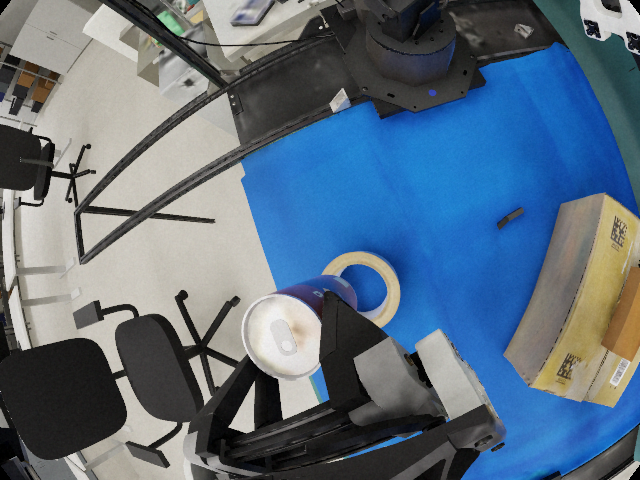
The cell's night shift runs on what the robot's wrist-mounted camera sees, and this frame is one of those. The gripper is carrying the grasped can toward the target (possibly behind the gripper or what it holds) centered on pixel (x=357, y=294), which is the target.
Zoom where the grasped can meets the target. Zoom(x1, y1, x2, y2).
zoom(250, 220, 400, 370)
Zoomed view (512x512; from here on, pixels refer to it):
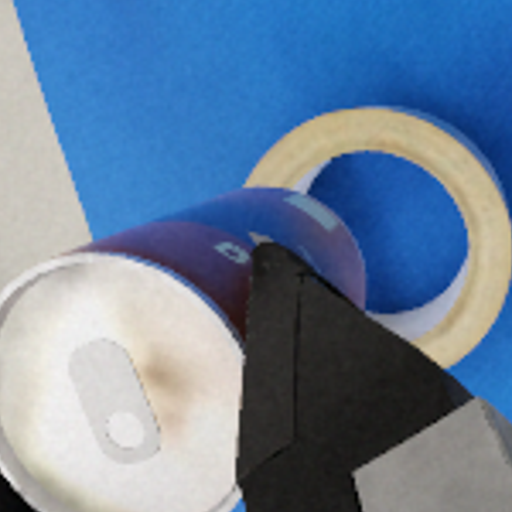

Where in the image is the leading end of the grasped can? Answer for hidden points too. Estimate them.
(271, 280)

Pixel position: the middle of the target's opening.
(366, 253)

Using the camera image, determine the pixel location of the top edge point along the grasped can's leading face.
(272, 186)

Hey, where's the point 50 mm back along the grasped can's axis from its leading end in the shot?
(211, 328)

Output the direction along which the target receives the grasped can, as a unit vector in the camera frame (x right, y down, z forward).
[0.27, 0.00, 0.96]

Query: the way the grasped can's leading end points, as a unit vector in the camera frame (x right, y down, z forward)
[0.29, 0.02, 0.96]

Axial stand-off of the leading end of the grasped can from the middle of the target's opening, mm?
Can't tell exactly from nearly end-on: probably 101 to 137 mm. A side view would settle it.

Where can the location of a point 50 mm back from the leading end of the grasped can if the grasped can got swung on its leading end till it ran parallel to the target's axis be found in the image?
(215, 331)

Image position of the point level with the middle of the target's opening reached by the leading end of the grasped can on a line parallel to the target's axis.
(340, 218)

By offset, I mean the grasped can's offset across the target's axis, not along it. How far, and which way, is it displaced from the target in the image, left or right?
10.1 mm left

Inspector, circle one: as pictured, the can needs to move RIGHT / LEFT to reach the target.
Right

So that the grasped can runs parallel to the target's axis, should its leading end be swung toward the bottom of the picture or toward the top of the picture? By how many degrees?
up, 1°

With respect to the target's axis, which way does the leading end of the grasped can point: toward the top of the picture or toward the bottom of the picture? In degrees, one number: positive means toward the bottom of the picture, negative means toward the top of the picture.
1

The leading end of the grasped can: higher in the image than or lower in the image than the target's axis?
higher
